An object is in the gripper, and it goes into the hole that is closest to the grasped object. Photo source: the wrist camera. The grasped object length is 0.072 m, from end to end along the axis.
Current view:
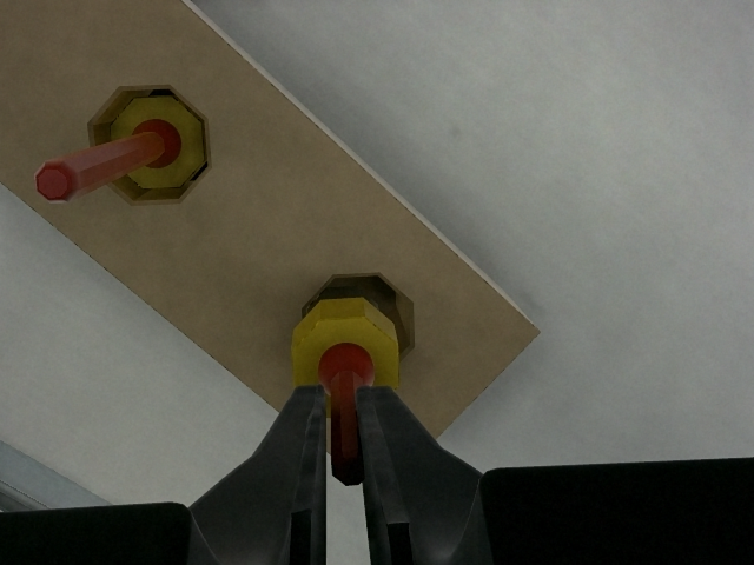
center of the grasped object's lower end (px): (343, 319)
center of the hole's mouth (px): (358, 327)
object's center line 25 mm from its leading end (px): (345, 359)
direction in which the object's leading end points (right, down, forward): [-0.05, -0.28, 0.96]
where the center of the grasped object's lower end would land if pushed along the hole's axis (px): (343, 317)
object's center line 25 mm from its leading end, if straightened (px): (347, 352)
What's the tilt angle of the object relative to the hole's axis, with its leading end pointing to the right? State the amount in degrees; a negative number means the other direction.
1.3
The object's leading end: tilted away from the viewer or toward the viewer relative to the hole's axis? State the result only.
toward
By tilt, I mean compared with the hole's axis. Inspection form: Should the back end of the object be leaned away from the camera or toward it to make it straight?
The back end should be leaned 3.3° toward the camera.
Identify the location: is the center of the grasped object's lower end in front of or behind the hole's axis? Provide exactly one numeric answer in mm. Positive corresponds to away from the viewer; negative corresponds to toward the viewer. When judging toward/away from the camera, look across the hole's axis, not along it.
-3.1
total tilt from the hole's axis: 3.5°
